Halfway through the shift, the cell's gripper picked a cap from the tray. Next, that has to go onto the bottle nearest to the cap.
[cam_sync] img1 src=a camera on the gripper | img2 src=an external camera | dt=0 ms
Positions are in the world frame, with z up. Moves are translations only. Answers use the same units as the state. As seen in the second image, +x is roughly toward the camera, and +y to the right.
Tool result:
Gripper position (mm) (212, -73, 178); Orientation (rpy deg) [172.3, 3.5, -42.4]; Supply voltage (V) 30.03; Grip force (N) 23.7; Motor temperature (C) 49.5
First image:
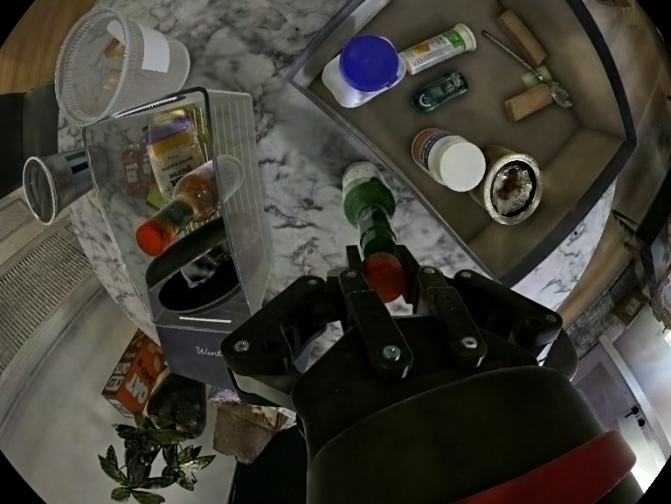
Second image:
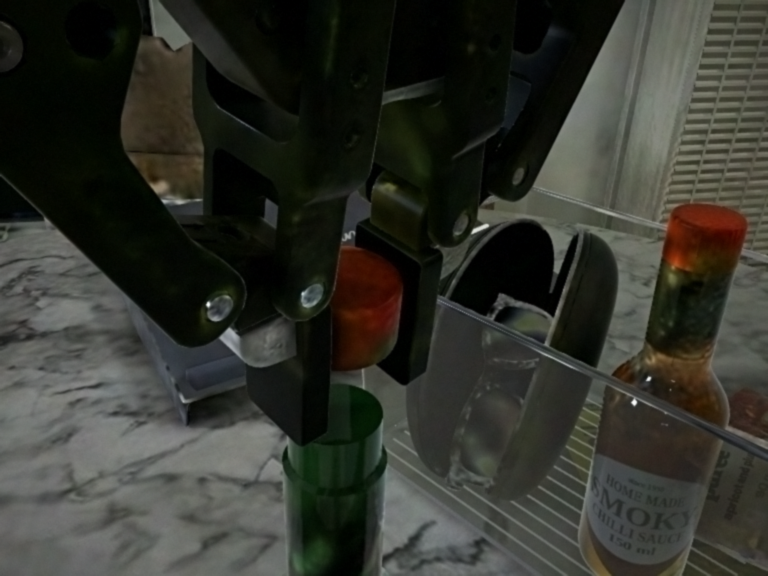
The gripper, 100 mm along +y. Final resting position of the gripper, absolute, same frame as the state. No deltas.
(212, 27, 178)

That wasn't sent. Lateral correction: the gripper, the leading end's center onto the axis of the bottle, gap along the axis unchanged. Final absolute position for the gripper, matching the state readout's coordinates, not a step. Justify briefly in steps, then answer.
Now at (212, -73, 178)
Move by (3, -1, 0)
x: 212 + 3 = 215
y: -73 - 1 = -74
z: 178 + 0 = 178
=> (215, -74, 178)

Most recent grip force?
23.7 N
